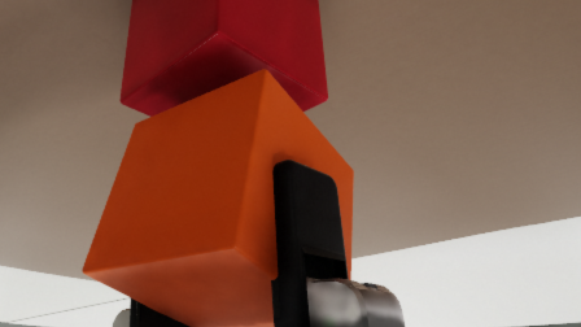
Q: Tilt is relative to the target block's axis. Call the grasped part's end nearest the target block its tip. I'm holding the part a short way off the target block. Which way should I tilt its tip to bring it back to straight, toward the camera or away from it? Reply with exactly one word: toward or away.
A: toward
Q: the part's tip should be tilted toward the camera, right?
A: yes
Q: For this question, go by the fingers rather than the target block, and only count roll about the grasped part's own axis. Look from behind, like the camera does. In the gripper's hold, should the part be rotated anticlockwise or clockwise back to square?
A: It should be rotated anticlockwise by 6 degrees.
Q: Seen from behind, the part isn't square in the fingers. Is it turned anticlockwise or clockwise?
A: clockwise
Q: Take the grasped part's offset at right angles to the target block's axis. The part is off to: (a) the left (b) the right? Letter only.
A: b
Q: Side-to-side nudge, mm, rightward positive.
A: -6.7 mm
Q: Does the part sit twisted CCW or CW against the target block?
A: It sits twisted 8° CW.
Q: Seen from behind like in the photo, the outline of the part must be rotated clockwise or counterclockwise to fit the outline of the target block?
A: counterclockwise
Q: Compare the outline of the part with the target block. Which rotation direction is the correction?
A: Counterclockwise
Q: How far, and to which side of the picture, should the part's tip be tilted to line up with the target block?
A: 9° to the left
